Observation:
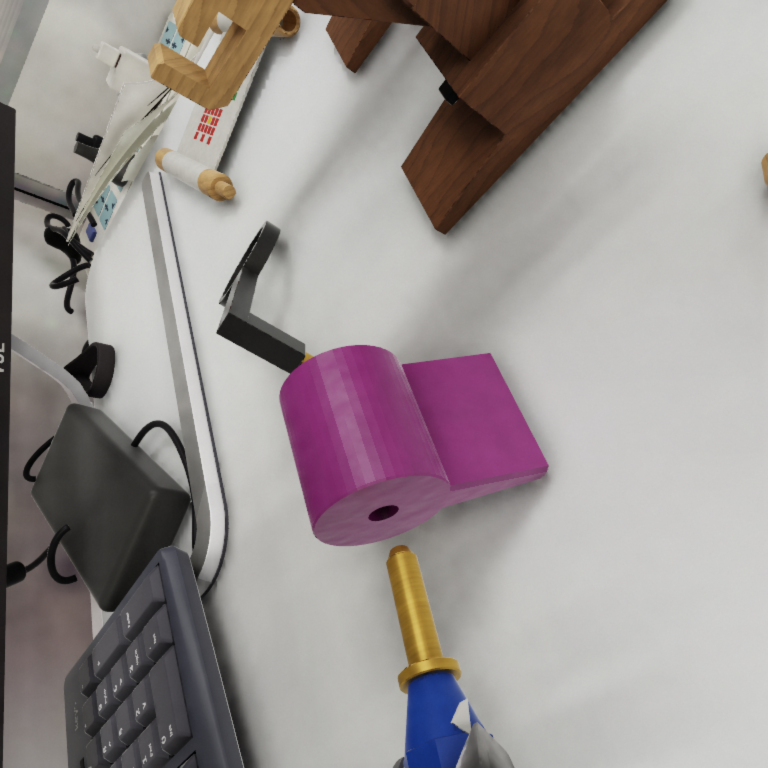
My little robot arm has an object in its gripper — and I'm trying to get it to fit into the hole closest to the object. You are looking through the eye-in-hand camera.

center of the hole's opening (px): (383, 513)
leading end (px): (398, 549)
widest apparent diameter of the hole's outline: 32 px
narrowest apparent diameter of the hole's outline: 12 px
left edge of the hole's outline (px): (368, 518)
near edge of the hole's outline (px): (381, 507)
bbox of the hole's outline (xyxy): [368, 505, 398, 521]
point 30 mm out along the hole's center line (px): (419, 622)
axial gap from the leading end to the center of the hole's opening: 12.5 mm
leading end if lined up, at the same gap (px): (397, 556)
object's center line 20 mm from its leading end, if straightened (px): (424, 627)
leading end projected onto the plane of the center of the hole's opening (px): (384, 505)

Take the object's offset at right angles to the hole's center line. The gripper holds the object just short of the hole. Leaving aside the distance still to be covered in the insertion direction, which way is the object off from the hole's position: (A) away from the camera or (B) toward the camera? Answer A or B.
B

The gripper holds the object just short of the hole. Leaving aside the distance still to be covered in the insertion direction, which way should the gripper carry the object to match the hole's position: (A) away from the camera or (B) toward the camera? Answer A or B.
A

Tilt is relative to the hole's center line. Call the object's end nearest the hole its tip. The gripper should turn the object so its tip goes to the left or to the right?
So the tip goes to the left.

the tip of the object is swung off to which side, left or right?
right

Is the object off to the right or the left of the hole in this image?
The right

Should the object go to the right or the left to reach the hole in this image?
The left

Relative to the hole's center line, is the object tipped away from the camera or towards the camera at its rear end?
towards
